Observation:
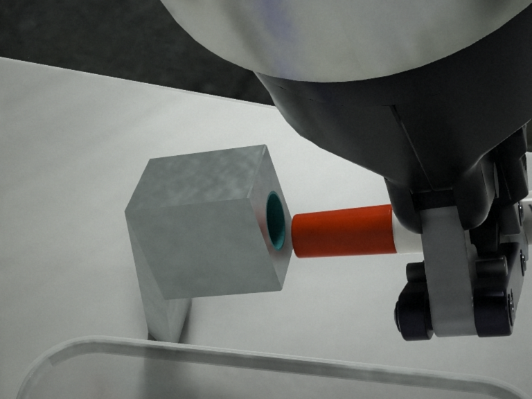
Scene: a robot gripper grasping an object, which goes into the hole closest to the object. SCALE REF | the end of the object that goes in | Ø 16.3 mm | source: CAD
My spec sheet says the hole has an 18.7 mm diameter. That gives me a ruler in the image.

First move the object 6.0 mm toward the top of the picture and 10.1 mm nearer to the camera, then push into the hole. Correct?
Not yet. Swing the object's back end 3° nearer to the camera, pivoting on its leading end. Then make that move, and slide it straight in.
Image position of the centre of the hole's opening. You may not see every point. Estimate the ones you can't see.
(275,220)
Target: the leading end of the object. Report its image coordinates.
(296,236)
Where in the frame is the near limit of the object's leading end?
(290,237)
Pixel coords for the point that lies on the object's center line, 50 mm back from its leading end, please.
(440,225)
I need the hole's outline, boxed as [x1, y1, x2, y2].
[266, 193, 284, 248]
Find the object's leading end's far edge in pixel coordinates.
(301,235)
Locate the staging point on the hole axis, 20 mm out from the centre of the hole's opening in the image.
(332,215)
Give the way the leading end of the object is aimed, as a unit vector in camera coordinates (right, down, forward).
[-0.96, 0.09, 0.27]
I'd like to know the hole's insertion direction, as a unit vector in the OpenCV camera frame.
[-0.94, 0.10, 0.32]
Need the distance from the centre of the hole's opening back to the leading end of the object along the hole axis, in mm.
3.5 mm
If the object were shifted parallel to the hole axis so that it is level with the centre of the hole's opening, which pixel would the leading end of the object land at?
(286,237)
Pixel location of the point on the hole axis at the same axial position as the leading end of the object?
(285,219)
